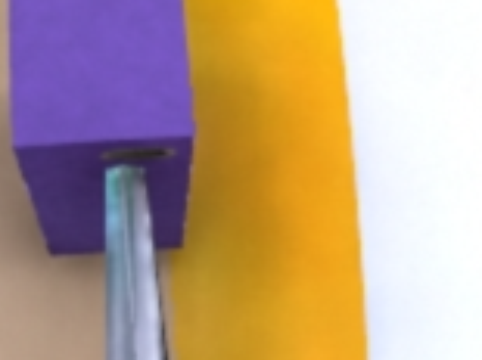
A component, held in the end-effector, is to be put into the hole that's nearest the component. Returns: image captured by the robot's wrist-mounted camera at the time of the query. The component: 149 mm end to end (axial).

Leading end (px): (125, 165)
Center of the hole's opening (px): (137, 154)
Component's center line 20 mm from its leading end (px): (130, 262)
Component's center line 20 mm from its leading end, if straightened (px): (130, 260)
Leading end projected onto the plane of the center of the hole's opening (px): (124, 155)
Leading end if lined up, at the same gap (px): (138, 164)
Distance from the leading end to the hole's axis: 2.7 mm
